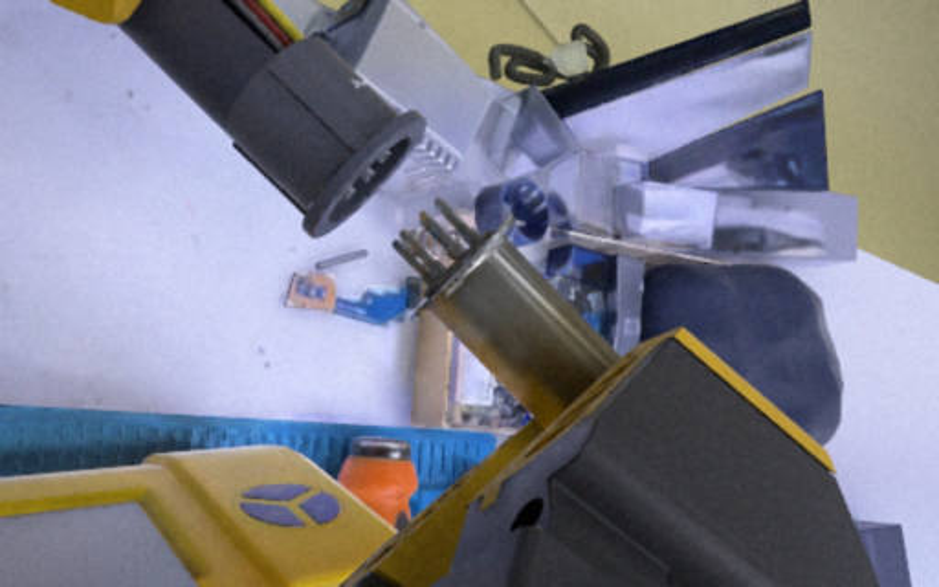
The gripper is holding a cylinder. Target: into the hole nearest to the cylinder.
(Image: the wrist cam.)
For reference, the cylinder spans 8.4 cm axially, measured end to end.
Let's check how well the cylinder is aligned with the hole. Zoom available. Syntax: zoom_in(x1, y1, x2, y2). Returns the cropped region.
zoom_in(250, 10, 660, 420)
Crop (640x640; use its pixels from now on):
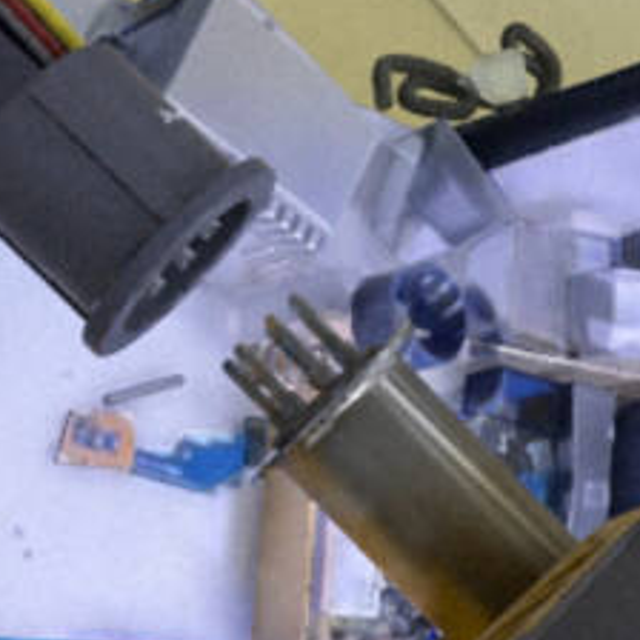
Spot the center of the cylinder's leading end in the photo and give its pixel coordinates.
[259, 327]
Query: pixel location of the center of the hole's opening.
[188, 266]
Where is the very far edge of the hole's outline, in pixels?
[198, 276]
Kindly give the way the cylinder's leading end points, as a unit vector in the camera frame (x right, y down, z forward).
[-0.70, -0.72, -0.04]
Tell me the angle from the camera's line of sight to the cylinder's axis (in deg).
86 degrees
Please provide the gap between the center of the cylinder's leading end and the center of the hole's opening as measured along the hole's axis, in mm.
10 mm
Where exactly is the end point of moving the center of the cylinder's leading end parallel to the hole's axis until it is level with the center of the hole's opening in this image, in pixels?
[203, 273]
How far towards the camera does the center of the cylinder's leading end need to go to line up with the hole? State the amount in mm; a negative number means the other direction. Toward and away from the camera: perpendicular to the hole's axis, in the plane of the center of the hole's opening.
12
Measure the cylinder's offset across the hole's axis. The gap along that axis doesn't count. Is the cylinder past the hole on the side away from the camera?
Yes
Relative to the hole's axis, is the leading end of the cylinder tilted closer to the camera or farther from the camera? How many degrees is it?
closer, 1 degree
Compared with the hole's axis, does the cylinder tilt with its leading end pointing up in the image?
yes
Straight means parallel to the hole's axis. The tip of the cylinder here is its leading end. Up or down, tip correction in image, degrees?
Down 2°
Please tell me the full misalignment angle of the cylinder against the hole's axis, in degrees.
2 degrees
